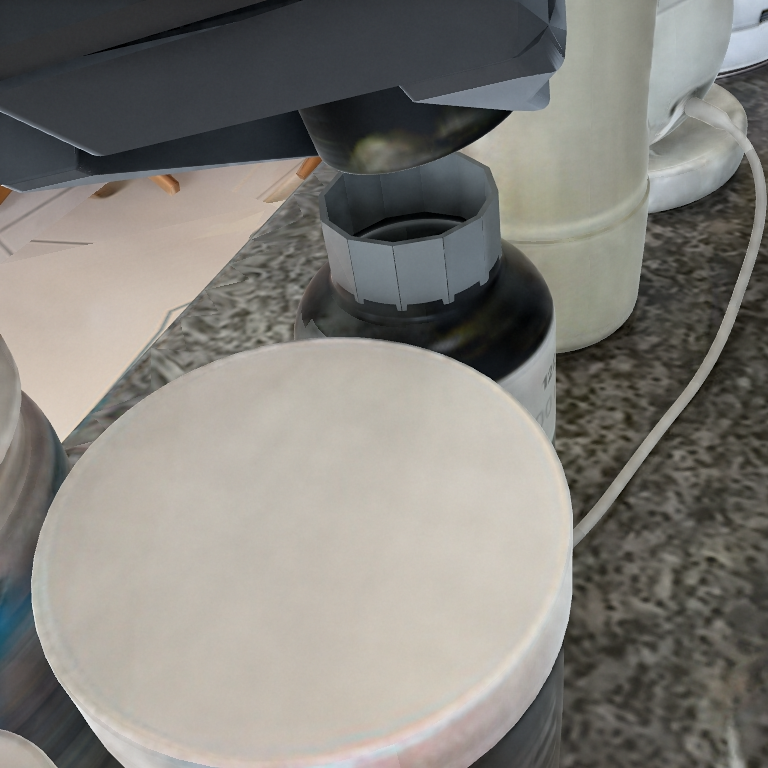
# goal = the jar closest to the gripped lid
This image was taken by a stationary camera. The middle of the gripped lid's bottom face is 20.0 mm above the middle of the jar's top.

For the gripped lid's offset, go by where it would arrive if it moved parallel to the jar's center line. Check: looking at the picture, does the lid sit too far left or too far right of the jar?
Too far right

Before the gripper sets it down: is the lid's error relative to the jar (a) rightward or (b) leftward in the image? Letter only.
a

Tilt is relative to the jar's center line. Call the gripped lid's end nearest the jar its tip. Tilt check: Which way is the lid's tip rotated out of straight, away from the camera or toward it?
The tip is rotated 2° toward the camera.

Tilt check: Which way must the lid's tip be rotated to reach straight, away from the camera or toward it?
The tip must be rotated 2° away from the camera.

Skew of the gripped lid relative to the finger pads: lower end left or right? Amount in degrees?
Hard to tell from this view: probably between 5° left and 26° right. A closer look or another angle would help.

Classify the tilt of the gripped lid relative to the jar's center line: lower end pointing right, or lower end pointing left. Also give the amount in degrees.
right, 13°

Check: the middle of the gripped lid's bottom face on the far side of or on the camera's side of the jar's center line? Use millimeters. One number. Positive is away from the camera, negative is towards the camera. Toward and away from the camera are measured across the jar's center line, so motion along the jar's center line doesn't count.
-2

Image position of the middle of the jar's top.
[406, 193]

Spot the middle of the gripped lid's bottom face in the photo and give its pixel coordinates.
[422, 112]

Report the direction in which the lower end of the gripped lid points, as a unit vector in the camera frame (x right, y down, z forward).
[0.35, 0.70, 0.62]

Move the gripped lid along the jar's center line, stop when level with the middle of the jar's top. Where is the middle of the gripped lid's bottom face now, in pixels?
[431, 195]
